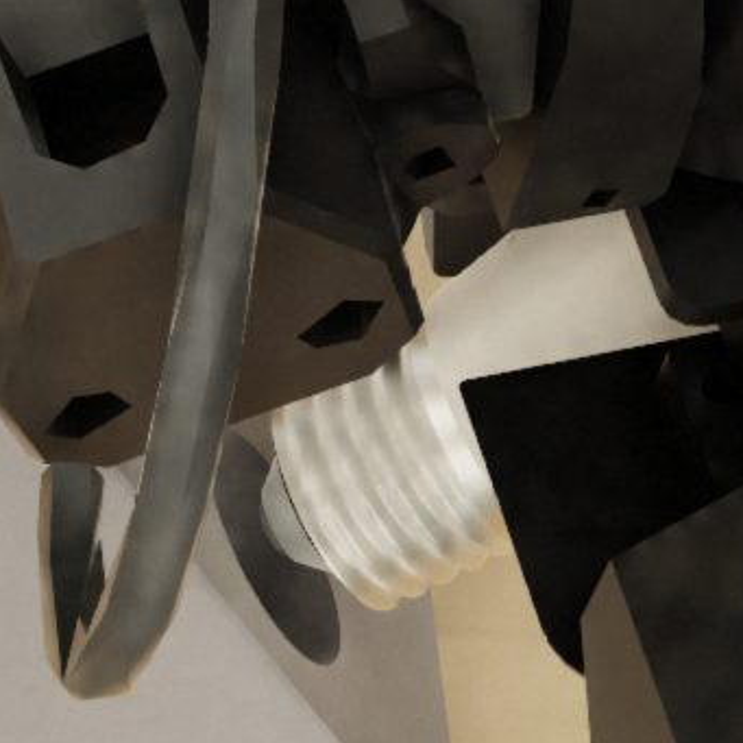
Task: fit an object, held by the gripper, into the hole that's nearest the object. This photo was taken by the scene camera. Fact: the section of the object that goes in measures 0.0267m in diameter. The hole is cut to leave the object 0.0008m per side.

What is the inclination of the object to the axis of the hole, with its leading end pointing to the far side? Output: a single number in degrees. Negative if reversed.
+1
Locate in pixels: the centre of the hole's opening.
(275, 546)
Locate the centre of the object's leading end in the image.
(272, 529)
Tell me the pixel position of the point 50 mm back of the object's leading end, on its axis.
(685, 328)
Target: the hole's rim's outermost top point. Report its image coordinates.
(218, 428)
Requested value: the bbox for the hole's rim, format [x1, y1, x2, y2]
[207, 427, 340, 665]
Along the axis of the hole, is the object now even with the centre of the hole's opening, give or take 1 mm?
yes
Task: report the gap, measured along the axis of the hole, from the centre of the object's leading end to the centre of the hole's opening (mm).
0.2 mm
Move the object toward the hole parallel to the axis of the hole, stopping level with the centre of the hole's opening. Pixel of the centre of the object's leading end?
(271, 530)
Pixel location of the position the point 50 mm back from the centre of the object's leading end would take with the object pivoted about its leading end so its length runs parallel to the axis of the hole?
(687, 329)
